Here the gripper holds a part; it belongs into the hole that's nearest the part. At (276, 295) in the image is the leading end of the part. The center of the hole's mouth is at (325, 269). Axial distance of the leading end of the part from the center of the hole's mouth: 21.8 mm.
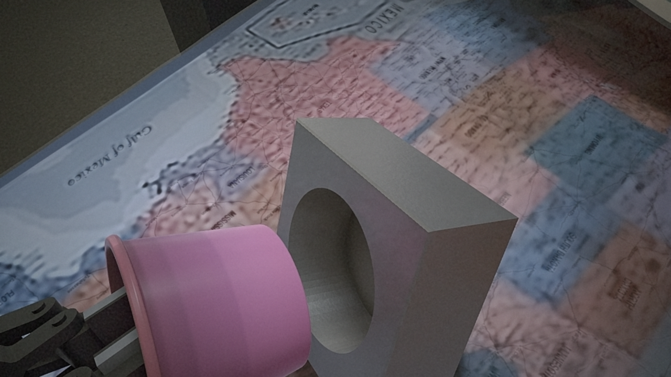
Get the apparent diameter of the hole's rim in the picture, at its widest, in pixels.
167

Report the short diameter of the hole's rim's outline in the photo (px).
83

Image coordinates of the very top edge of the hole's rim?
(311, 190)

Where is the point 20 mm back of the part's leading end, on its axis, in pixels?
(225, 311)

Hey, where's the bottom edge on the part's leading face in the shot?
(296, 368)

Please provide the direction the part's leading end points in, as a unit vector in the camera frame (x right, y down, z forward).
[0.85, -0.19, 0.49]

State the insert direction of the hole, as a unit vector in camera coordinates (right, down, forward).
[0.85, -0.07, 0.53]

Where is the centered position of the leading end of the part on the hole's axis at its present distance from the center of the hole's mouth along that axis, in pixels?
(276, 278)

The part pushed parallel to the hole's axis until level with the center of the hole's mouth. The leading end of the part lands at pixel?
(325, 285)

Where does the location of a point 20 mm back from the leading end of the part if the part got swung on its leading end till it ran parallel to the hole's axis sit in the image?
(225, 305)

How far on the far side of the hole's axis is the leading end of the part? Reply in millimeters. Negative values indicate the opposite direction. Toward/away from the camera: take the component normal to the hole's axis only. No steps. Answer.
2

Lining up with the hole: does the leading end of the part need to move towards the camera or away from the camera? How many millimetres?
2 mm towards

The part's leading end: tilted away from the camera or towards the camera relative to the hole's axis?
towards

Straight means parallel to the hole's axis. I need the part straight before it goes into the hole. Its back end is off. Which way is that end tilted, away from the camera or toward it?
Away from the camera.

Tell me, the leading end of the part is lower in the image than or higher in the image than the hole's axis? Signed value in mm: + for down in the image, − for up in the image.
6

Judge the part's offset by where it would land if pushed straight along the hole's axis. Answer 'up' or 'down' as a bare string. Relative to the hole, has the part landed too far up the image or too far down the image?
down

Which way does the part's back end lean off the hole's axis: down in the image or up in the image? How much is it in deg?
6° down

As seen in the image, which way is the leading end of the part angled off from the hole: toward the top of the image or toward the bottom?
top
